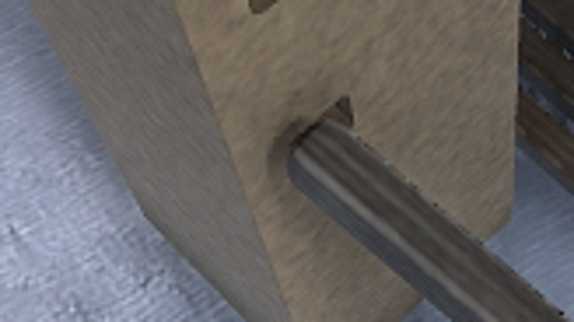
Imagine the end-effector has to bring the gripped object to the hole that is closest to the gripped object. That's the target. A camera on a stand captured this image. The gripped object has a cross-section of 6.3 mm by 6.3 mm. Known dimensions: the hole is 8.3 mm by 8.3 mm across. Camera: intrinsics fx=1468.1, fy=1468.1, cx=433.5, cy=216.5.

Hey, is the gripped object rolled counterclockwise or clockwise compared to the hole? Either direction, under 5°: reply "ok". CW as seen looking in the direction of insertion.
Clockwise
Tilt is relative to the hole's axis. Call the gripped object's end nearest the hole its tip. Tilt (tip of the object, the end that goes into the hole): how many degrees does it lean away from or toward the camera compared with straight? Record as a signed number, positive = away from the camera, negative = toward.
-16.8°
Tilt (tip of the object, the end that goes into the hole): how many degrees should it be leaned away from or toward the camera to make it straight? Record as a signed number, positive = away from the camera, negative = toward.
16.8°
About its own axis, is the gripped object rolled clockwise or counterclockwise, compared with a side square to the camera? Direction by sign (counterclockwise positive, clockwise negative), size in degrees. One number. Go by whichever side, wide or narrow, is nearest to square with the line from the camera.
-25.0
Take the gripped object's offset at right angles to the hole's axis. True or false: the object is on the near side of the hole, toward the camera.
True
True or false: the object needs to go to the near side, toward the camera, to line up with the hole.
False
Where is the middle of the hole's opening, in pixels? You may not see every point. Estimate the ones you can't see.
x=322, y=134
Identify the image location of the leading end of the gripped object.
x=300, y=138
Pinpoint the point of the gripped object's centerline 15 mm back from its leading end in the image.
x=417, y=240
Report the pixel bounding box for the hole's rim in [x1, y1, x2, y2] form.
[287, 90, 355, 177]
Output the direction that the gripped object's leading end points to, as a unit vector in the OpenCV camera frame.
[-0.76, -0.65, 0.02]
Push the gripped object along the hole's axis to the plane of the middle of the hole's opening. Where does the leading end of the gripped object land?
x=278, y=118
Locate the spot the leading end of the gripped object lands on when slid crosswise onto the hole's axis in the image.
x=342, y=153
